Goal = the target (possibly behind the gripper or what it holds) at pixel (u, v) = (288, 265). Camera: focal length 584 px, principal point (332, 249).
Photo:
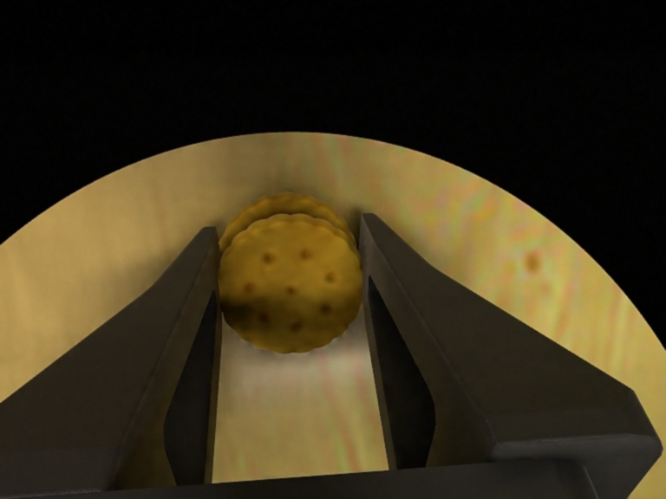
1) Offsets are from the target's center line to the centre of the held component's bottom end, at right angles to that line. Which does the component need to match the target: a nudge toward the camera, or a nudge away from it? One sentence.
It needs a nudge toward the camera.
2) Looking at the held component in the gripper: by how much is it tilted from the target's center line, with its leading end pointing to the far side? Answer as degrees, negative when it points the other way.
-6
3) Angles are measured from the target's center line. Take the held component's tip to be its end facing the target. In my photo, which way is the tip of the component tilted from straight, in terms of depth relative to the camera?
Toward the camera
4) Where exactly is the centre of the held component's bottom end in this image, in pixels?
(291, 280)
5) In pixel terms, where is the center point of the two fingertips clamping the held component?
(289, 241)
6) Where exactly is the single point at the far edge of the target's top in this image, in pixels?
(295, 330)
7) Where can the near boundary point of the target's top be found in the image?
(280, 195)
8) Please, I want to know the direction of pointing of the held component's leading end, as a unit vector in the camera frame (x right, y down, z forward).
[-0.12, -0.37, 0.92]
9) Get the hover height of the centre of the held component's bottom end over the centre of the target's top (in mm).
3.7 mm
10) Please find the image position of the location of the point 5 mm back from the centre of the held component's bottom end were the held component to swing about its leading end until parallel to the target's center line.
(291, 287)
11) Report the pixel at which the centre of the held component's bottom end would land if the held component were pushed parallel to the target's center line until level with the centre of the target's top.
(290, 275)
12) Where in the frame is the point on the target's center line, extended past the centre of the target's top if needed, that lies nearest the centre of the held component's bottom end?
(289, 270)
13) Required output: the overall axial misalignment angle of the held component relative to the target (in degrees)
6°
